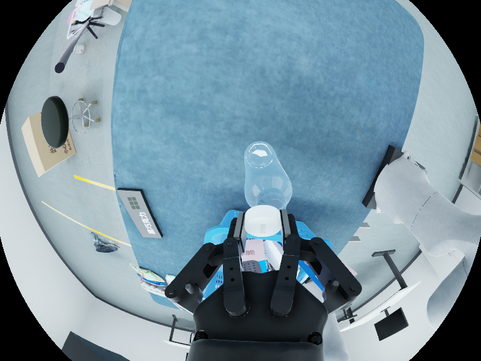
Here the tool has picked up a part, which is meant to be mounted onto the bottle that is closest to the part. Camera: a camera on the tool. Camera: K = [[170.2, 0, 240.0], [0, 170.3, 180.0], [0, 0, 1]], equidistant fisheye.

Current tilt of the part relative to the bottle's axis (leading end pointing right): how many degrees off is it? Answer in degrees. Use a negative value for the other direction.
6
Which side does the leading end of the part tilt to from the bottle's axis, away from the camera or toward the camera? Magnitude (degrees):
Toward, 15°
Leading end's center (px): [262, 215]
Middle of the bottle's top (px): [272, 209]
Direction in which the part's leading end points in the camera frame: [0.06, -0.69, 0.72]
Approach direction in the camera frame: [0.01, -0.47, 0.88]
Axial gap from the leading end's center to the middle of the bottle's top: 7 mm
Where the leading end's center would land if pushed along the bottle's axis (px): [262, 210]
